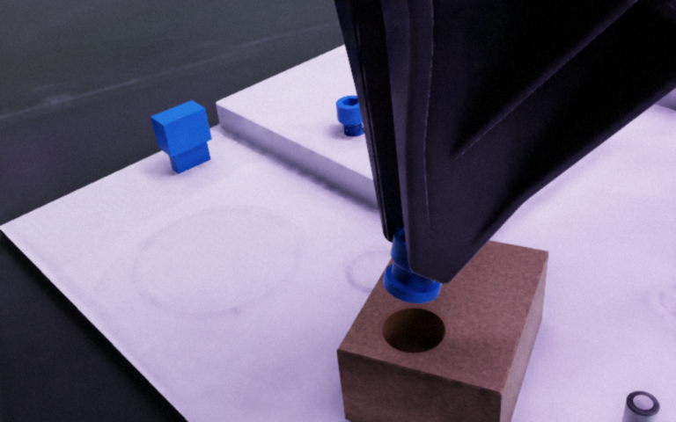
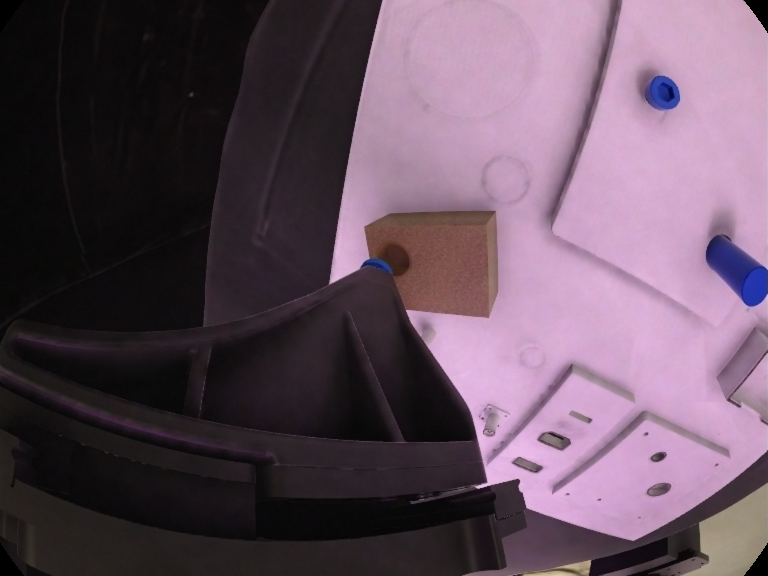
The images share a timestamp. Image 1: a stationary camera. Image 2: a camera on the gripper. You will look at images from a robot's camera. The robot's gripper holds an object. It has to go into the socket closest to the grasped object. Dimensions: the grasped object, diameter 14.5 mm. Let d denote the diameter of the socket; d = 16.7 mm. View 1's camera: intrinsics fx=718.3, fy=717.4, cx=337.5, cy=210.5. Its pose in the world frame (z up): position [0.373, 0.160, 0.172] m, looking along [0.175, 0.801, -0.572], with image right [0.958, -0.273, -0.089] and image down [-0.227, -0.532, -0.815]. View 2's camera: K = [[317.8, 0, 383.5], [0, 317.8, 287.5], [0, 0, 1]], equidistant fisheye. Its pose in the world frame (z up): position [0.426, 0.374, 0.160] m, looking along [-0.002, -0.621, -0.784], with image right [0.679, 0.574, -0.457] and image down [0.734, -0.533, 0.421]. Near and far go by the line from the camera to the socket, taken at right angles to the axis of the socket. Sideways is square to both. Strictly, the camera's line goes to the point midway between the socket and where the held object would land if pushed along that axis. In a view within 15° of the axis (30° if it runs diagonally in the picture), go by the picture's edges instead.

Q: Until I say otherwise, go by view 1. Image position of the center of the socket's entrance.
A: x=413, y=329
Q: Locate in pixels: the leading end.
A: x=411, y=287
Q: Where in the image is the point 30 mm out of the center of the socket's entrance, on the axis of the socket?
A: x=410, y=240
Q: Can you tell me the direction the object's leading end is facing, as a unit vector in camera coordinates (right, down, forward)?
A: [-0.12, 0.87, 0.49]
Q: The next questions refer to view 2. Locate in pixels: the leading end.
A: x=376, y=272
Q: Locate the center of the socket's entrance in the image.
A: x=393, y=260
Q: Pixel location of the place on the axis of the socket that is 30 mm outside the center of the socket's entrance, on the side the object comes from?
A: x=360, y=286
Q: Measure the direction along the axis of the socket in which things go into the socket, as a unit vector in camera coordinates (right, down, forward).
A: [0.46, -0.42, 0.78]
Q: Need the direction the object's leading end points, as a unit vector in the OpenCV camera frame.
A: [0.27, -0.56, 0.79]
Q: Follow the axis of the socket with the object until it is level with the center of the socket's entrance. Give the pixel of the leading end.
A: x=392, y=259
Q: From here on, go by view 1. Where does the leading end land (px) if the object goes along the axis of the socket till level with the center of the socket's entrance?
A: x=412, y=331
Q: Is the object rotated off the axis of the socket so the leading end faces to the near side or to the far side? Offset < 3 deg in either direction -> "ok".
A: Near side
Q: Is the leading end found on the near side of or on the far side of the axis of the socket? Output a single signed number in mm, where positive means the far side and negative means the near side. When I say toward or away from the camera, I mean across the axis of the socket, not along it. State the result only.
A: -0.5
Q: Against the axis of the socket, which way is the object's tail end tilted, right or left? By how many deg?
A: Right, 12 deg
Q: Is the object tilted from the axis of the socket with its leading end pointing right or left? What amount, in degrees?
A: Left, 12 deg
